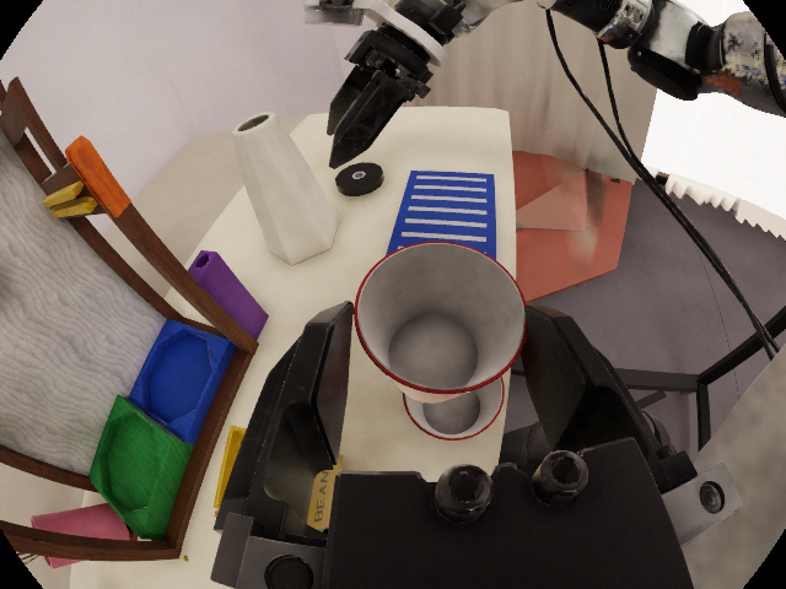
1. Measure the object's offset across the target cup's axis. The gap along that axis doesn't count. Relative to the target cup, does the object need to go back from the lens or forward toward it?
Forward toward the lens, 2.5 mm.
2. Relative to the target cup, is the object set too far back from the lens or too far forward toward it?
Too far back from the lens, 2.5 mm.
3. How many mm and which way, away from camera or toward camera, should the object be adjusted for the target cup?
2.5 mm toward the camera.
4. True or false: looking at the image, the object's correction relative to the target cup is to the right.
True
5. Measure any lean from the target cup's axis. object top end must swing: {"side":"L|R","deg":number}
{"side":"L","deg":6}
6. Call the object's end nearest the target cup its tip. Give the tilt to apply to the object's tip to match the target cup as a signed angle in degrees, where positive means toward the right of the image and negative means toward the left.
+6°
